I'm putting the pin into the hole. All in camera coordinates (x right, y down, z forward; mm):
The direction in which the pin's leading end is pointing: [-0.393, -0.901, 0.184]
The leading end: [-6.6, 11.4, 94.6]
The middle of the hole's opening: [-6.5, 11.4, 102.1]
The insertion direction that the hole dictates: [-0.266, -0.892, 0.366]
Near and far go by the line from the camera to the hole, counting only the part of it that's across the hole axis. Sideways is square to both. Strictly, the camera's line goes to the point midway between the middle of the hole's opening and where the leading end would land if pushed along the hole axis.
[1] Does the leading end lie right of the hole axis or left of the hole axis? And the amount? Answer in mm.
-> 1 mm left
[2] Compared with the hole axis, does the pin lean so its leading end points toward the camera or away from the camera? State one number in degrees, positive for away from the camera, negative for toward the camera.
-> -10
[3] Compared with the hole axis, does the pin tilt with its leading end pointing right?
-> No
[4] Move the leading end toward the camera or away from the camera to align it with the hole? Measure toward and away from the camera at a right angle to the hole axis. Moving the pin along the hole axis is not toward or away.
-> Away
